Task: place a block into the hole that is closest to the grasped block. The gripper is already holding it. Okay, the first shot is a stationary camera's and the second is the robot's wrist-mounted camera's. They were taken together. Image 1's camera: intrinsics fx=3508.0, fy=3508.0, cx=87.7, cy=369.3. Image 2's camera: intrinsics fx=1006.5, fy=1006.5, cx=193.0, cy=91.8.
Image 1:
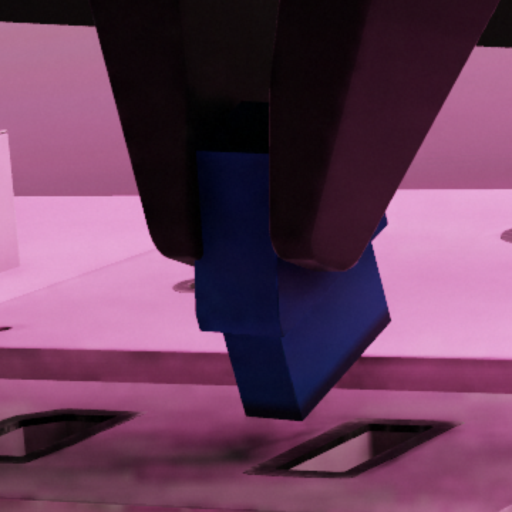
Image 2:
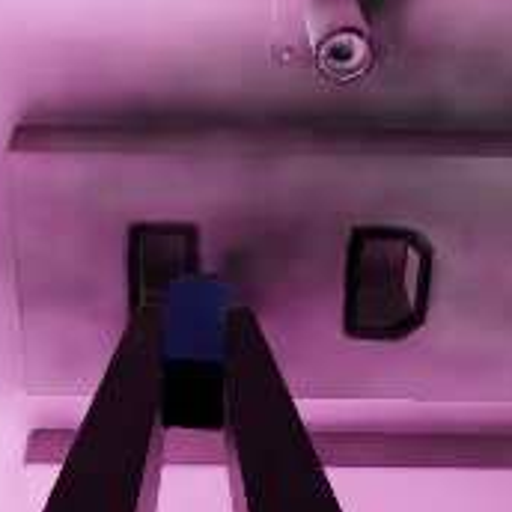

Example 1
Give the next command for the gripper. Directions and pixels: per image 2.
Swing the block's back end 20° further from the camera, pivoting on its leading end. Turn it 4° anticlockwise, as seen from its back end. Shift the block 6 mm to the left and 4 mm nearer to the camera. Then guide it straight in.

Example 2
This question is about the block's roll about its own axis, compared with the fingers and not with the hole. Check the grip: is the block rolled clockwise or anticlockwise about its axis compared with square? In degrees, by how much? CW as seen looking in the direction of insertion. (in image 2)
Clockwise, 5°

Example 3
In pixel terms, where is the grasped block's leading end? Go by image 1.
[319, 367]

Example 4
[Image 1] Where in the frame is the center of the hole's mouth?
[356, 447]

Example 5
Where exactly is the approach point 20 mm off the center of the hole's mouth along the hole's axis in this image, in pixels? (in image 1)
[340, 241]

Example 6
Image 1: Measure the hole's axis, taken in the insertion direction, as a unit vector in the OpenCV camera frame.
[0.09, 0.98, 0.19]

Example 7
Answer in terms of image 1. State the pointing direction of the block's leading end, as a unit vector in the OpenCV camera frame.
[0.25, 0.85, 0.47]

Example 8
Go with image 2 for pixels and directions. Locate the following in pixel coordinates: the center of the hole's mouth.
[163, 282]

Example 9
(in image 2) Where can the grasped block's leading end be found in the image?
[195, 328]

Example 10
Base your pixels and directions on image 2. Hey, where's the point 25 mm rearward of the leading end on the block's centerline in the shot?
[193, 390]

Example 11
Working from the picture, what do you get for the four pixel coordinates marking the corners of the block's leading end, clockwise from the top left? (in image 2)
[180, 271], [220, 274], [211, 385], [171, 382]

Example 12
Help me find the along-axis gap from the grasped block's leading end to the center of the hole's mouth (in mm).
7 mm

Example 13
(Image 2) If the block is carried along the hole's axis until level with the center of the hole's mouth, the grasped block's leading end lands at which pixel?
[196, 302]

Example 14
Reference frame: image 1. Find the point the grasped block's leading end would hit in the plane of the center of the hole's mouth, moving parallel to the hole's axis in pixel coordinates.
[325, 436]
